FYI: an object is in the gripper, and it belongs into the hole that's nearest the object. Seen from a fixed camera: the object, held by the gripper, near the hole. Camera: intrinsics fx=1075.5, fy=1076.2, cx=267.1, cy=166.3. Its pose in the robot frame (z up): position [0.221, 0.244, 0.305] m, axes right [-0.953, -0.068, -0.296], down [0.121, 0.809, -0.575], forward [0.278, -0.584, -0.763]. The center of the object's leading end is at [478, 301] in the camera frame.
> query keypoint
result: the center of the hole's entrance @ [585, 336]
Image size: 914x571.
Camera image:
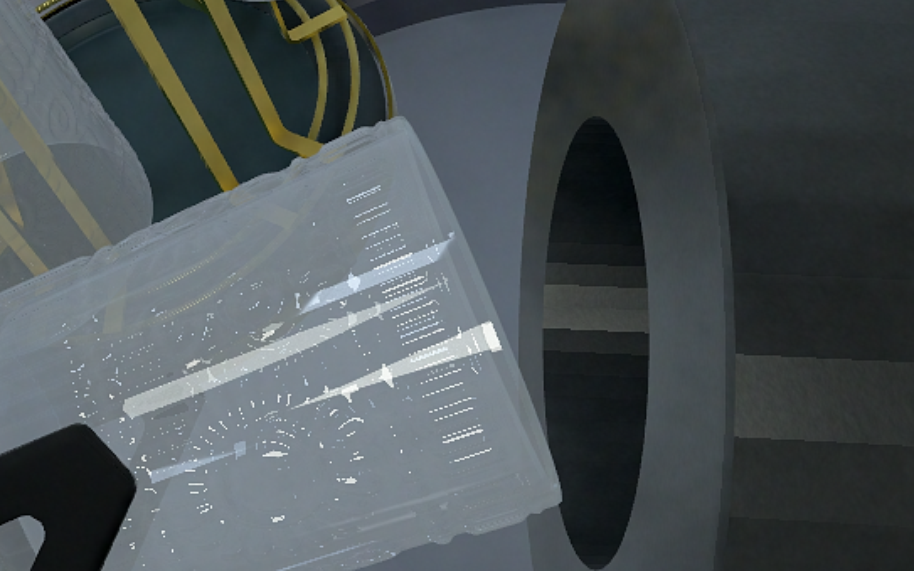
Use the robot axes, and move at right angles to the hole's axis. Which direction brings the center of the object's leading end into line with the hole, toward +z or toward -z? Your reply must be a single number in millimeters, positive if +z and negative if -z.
0.0

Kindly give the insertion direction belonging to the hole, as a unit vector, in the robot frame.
[-0.96, 0.00, -0.27]

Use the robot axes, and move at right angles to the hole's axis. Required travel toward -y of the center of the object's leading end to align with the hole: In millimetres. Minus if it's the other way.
-6.2

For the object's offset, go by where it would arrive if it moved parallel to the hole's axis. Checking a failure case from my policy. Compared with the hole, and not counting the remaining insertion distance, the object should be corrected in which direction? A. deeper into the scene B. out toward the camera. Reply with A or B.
B

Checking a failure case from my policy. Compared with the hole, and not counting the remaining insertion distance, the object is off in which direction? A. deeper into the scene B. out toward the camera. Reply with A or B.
A

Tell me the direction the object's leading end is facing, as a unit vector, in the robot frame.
[-0.95, -0.32, 0.00]

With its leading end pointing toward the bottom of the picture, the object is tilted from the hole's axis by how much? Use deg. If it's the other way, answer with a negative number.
-23.5

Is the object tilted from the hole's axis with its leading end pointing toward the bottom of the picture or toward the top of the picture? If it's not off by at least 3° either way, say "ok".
up

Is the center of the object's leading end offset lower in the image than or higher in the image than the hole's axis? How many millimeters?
higher, 5.5 mm

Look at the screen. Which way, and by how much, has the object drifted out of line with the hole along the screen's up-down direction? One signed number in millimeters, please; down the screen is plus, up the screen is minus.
-5.5 mm

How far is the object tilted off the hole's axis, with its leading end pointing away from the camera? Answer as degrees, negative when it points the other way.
-4.6

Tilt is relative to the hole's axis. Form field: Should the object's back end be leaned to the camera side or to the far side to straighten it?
The back end should be leaned 4.6° to the camera side.

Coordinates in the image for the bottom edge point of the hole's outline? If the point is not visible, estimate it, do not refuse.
[583, 564]

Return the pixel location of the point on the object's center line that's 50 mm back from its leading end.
[239, 394]

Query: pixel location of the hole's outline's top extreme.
[586, 119]

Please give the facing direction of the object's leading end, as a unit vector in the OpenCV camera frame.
[0.92, -0.37, -0.08]

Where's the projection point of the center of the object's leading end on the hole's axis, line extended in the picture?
[480, 331]

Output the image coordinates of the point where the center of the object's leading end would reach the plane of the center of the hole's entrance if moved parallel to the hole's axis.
[581, 306]

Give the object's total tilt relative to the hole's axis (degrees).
23.9°
